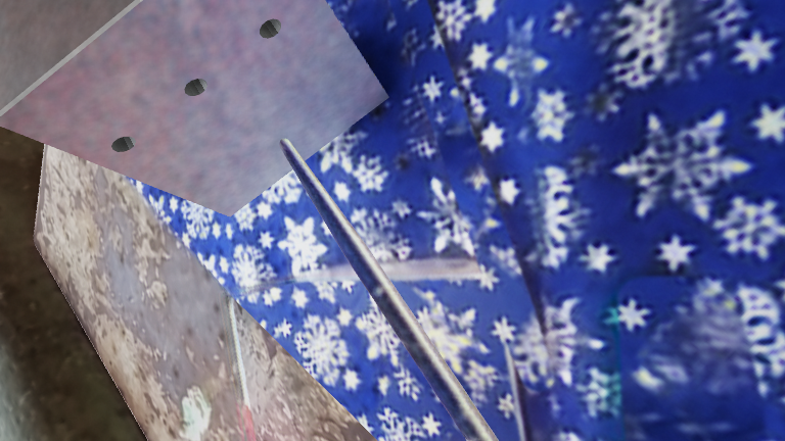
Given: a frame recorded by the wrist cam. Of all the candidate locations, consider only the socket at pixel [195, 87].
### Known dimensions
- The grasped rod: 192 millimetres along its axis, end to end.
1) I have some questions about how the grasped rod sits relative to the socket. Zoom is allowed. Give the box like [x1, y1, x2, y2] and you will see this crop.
[100, 0, 420, 320]
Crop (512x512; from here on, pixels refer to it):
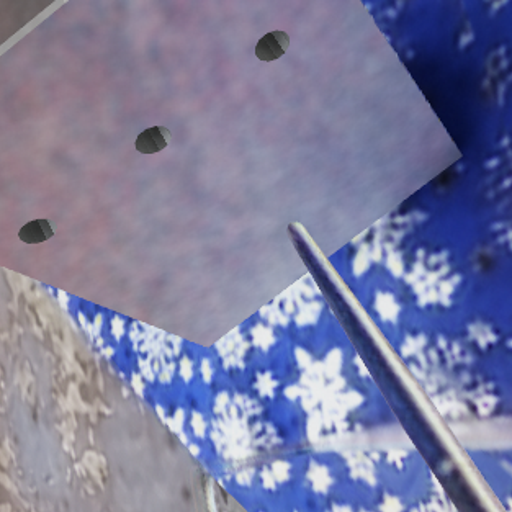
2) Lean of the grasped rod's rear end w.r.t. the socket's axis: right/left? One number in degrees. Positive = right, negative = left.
+1
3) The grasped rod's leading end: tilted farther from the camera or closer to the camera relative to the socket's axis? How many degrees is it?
closer, 4°
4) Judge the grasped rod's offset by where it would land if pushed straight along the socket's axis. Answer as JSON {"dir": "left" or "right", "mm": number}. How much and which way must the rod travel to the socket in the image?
{"dir": "left", "mm": 10}
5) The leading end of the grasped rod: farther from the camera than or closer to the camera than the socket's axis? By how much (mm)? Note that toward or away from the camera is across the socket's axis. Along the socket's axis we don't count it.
0 mm
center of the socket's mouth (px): (153, 140)
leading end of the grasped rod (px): (289, 222)
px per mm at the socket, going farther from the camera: 5.0
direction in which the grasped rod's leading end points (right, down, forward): [-0.55, -0.80, 0.25]
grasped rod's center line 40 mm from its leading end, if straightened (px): (448, 474)
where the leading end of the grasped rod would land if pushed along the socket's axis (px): (215, 104)
